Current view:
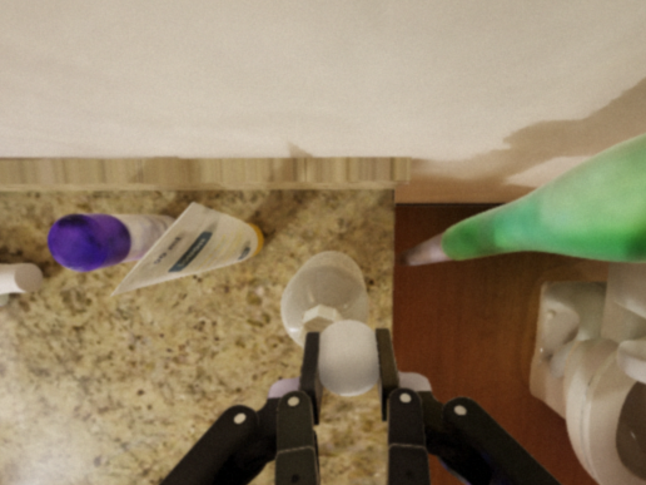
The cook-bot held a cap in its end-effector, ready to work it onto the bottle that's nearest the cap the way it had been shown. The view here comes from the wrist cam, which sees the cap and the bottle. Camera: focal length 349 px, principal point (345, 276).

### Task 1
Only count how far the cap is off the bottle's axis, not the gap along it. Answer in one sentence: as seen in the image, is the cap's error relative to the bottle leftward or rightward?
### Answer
Its error is rightward.

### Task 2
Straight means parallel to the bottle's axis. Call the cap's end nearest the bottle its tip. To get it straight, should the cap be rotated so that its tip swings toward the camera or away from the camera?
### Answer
Away from the camera

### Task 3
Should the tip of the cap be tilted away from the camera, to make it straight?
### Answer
Yes
